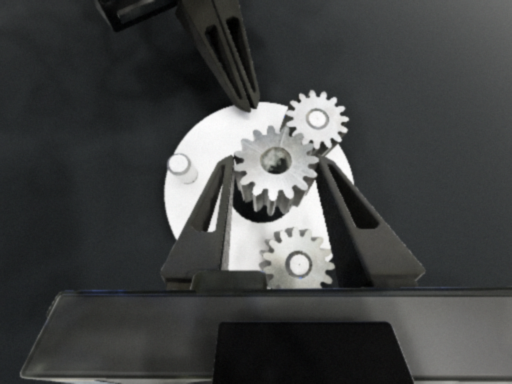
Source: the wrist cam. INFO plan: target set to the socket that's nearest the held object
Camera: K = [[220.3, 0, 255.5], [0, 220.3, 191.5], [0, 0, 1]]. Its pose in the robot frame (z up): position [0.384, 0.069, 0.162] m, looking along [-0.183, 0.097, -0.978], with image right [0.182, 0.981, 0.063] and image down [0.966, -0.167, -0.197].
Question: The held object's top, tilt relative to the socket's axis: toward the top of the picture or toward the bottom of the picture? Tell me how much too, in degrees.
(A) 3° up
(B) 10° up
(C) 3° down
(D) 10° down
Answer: B
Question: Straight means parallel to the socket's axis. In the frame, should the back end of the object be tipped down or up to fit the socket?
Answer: down
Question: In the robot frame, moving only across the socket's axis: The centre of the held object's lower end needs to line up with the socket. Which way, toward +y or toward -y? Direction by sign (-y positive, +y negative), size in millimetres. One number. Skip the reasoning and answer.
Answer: +4
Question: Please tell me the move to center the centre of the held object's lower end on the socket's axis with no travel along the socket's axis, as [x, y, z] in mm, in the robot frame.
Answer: [-2.8, -3.7, 0.0]
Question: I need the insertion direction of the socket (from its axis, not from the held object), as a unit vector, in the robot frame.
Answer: [0.00, 0.00, -1.00]
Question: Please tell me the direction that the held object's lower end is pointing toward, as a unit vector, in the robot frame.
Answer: [0.18, 0.05, -0.98]
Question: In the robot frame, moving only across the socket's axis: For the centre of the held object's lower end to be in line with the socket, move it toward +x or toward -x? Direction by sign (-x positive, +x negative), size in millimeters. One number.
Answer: +3
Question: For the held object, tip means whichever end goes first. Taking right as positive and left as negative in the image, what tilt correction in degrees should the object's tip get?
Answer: -5°
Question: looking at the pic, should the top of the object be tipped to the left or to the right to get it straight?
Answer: right
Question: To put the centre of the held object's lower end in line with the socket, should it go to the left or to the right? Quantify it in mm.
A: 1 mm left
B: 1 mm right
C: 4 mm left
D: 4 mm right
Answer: C
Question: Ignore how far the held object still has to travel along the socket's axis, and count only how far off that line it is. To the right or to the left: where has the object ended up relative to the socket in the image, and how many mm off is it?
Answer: To the right, 4 mm
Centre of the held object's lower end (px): [273, 181]
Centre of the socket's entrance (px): [262, 187]
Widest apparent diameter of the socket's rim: 70 px
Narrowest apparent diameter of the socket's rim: 68 px
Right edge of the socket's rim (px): [296, 188]
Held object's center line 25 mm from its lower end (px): [275, 161]
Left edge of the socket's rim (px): [226, 187]
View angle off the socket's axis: 14°
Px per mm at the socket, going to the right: 1.4
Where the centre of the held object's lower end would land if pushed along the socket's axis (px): [268, 190]
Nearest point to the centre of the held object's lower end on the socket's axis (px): [266, 178]
